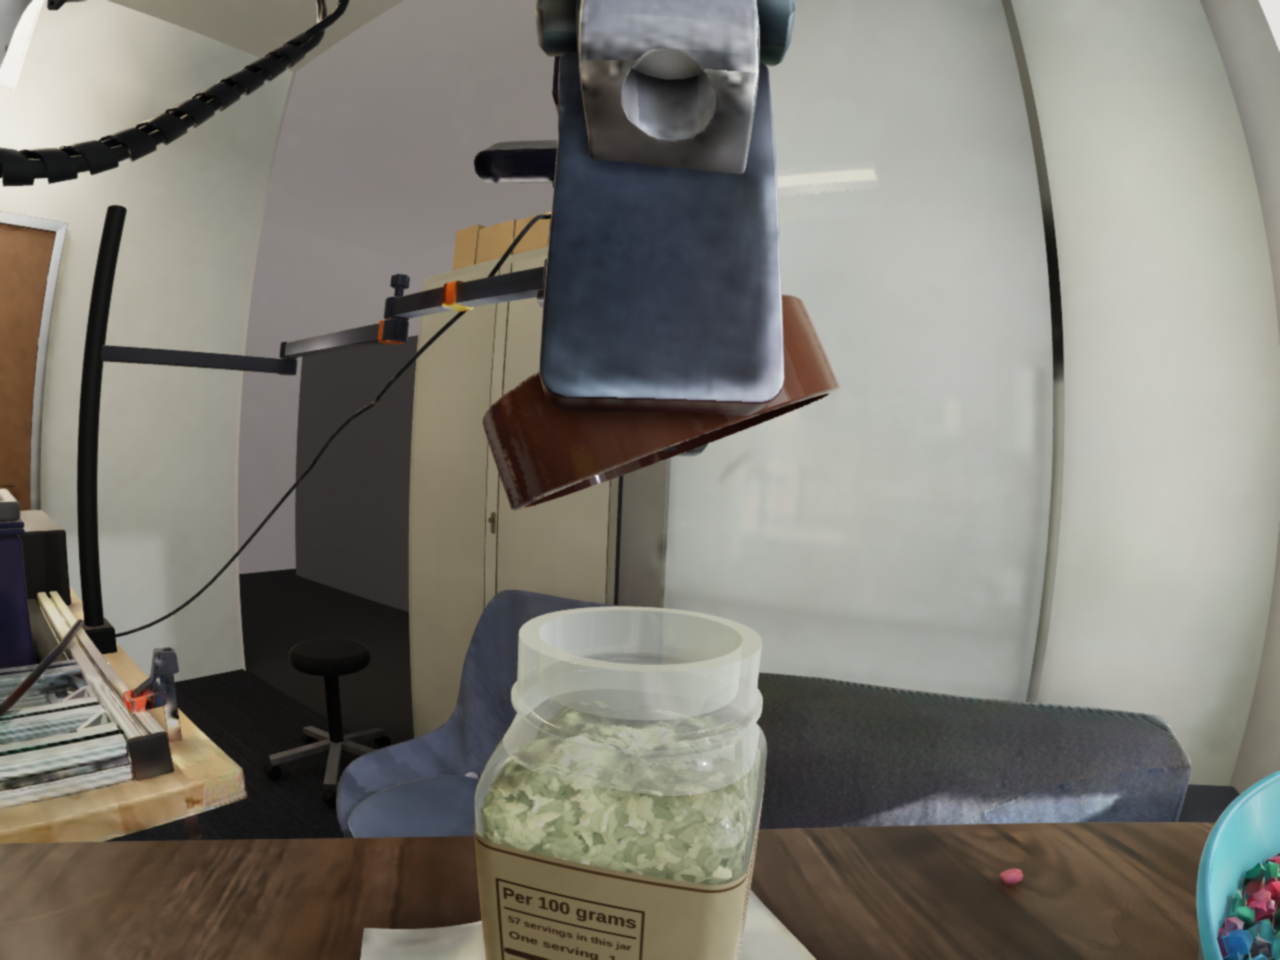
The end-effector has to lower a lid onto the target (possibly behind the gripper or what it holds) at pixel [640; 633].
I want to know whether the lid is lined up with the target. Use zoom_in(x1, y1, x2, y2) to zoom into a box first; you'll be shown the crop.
zoom_in(380, 230, 1110, 960)
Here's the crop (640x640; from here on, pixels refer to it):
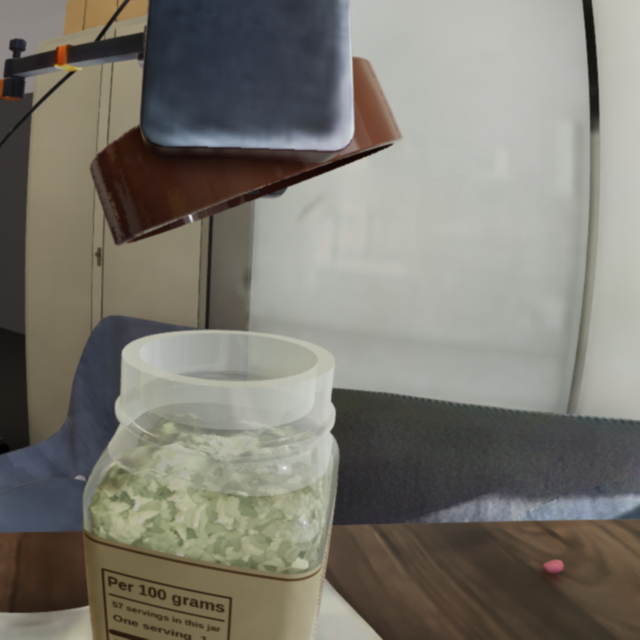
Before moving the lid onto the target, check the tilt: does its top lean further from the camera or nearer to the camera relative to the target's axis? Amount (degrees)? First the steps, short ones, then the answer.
If it were straight, the lid would be seen about 91° from end-on
It's seen about 91° from end-on
Its top leans 91 - 91 = 0°
Answer: 0 degrees
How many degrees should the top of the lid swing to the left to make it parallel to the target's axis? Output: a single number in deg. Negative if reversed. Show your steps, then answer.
Bottom at (261, 194)
10 mm back along its center line: (237, 131)
If it were straight, that would be at (263, 126)
The difference has a component of 26.4 px to the left
At about 6.76 px/mm, that's 26.4 / 6.76 = 3.9 mm
Its top leans asin(3.9 / 10) = 23° that way, so its bottom points to the right
Answer: -23
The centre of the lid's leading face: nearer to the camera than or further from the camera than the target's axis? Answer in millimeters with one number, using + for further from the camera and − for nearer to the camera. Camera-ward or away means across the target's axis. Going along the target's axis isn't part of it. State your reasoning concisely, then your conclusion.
Bottom at (261, 194), target at (228, 353)
Gap along the axis ≈ 28.2 mm
Pushed straight on, it lands at (251, 379)
Its miss has a component of 24.6 px nearer to the camera
Scale that way ≈ 1.7 px/mm
Offset = 24.6 / 1.7 = 14.5 mm
Answer: -14.5
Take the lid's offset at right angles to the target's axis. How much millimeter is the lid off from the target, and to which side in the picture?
4.0 mm to the right
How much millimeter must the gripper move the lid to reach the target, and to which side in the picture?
4.0 mm to the left
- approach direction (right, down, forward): [-0.04, 1.00, 0.03]
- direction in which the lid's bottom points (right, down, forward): [0.35, 0.94, 0.00]
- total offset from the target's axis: 15.1 mm
